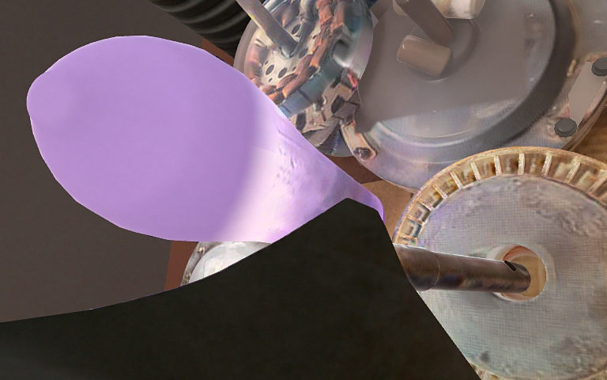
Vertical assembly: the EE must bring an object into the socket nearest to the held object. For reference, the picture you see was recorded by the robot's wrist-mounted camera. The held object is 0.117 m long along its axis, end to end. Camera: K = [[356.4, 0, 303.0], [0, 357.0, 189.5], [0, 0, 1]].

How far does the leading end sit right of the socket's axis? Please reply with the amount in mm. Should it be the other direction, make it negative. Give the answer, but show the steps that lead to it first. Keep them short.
Leading end at [514, 277], socket at [512, 272]
Gap along the axis ≈ 5.5 mm
Pushed straight in, it lands at [516, 278]
Its miss has a component of 3.2 px right
Scale that way ≈ 2.38 px/mm
Offset = 3.2 / 2.38 = 1.3 mm
Answer: 1.3
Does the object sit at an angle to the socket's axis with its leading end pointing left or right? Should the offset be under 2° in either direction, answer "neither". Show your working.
Leading end at [514, 277]
50 mm back along its center line: [451, 271]
If it were straight, that would be at [498, 275]
The difference has a component of 47.7 px left
At about 2.9 px/mm, that's 47.7 / 2.9 = 16.4 mm
Its tail end leans asin(16.4 / 50) = 19° that way, so its leading end points right
Answer: Right
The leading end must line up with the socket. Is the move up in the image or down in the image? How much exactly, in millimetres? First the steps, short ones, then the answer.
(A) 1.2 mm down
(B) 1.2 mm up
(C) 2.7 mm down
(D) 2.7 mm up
Leading end at [514, 277], socket at [512, 272]
Gap along the axis ≈ 5.5 mm
Pushed straight in, it lands at [516, 278]
Its miss has a component of 5.8 px down in the image
Scale that way ≈ 2.17 px/mm
Offset = 5.8 / 2.17 = 2.7 mm
Answer: D
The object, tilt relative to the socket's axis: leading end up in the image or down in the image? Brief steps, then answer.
Leading end at [514, 277]
50 mm back along its center line: [451, 271]
If it were straight, that would be at [498, 275]
The difference has a component of 4.8 px up in the image
At about 2.78 px/mm, that's 4.8 / 2.78 = 1.7 mm
Its tail end leans asin(1.7 / 50) = 2° that way, so its leading end points down in the image
Answer: Down
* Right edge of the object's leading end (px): [531, 277]
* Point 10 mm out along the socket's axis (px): [509, 271]
